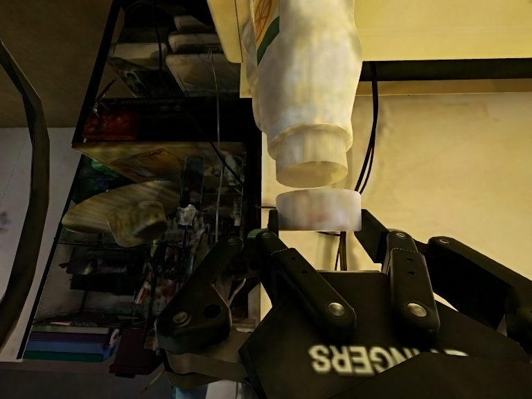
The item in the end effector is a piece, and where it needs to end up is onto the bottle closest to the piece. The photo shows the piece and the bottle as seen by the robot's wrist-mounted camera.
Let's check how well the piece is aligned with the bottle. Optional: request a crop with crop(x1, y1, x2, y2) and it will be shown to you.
crop(230, 130, 380, 280)
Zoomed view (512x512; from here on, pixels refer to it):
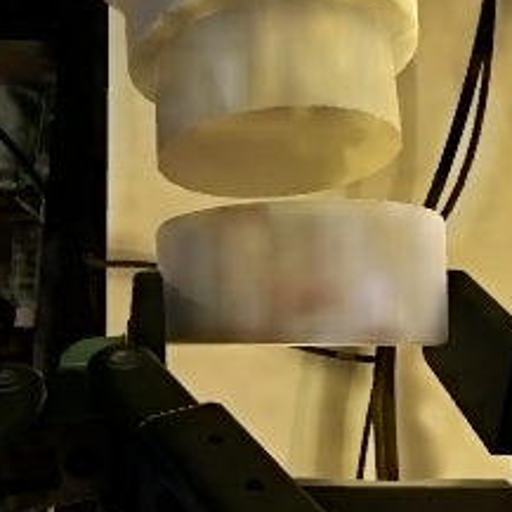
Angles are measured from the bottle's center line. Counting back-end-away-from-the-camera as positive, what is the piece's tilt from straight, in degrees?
7 degrees
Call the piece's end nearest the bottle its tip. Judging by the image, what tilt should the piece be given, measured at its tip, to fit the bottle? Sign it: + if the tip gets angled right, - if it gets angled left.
-3°
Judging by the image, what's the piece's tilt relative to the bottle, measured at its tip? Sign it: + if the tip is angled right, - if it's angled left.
3°
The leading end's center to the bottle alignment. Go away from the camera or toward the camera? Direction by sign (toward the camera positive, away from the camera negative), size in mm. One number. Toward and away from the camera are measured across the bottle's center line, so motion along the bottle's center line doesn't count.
0
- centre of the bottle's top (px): (276, 159)
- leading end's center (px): (293, 224)
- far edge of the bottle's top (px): (279, 197)
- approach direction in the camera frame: [-0.01, -0.96, 0.28]
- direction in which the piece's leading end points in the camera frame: [0.00, -0.99, 0.15]
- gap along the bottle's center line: 16 mm
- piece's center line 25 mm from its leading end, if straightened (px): (303, 336)
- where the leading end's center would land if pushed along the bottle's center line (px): (288, 157)
